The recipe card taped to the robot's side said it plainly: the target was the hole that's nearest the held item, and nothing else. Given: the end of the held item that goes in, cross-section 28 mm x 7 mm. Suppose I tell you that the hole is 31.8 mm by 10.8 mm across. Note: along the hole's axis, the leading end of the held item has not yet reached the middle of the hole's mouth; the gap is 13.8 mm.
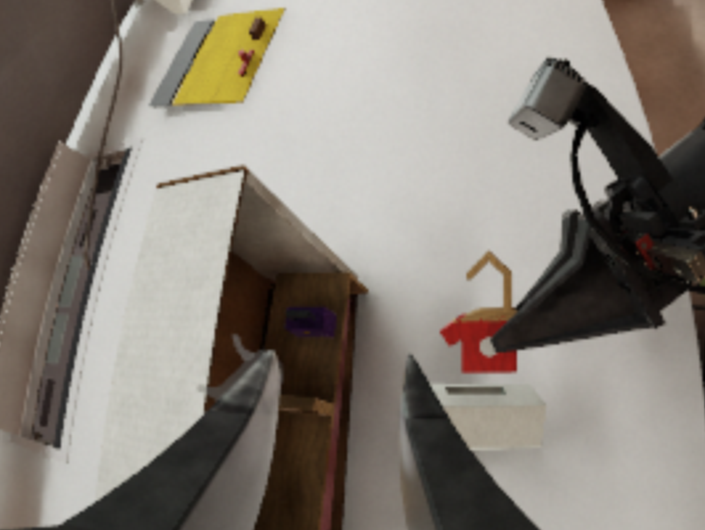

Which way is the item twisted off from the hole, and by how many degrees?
Clockwise, 12°
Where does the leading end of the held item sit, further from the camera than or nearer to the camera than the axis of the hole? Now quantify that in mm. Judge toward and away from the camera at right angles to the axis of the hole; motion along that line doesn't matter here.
Hard to tell from this view: somewhere between 10.0 mm nearer and 8.0 mm further. I'd look again from closer, or from another side.
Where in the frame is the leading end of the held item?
x=489, y=371
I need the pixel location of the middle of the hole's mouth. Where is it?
x=475, y=390
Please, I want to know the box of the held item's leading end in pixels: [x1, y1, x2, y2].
[461, 368, 516, 373]
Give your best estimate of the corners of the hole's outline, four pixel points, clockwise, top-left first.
x=445, y=386, x=502, y=386, x=506, y=393, x=447, y=393
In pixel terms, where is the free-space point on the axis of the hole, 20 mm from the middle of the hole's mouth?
x=479, y=355
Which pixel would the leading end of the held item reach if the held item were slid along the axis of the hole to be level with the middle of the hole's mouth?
x=486, y=395
